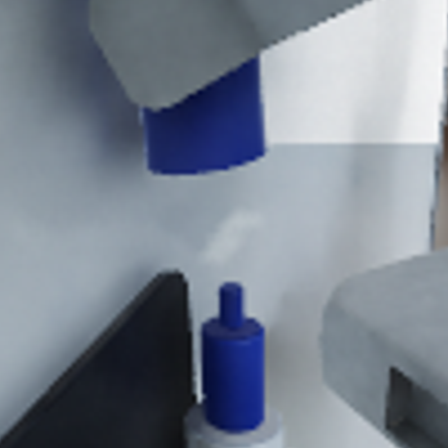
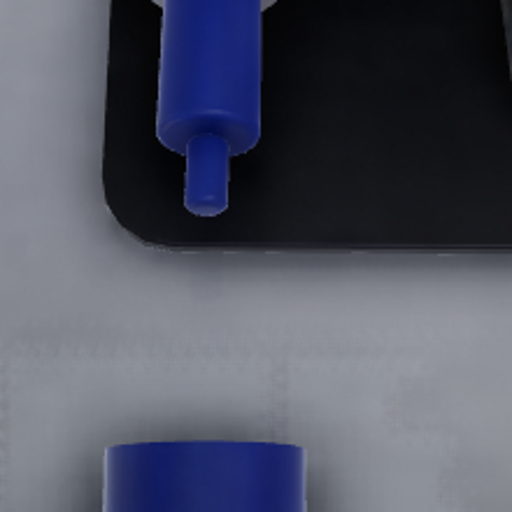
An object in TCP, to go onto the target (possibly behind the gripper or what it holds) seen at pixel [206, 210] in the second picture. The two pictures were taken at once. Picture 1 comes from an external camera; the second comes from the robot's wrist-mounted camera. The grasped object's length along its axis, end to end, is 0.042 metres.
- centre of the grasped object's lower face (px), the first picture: (204, 157)
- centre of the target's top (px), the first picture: (230, 285)
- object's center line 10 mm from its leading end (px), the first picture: (199, 96)
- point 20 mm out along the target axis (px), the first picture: (226, 174)
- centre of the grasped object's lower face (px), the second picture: (205, 450)
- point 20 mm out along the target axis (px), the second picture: (203, 412)
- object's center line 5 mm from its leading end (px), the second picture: (204, 506)
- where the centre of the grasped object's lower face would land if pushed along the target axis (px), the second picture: (207, 222)
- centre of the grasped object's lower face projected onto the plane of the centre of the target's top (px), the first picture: (211, 284)

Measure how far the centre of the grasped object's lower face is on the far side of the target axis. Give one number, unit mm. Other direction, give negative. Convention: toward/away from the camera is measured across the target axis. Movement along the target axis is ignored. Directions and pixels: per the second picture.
3.3

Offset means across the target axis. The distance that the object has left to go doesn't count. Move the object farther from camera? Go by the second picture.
No

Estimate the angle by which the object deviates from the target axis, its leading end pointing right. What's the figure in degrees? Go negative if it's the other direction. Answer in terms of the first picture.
1.8

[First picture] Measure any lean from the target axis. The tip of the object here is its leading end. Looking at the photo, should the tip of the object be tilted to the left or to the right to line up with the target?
To the left.
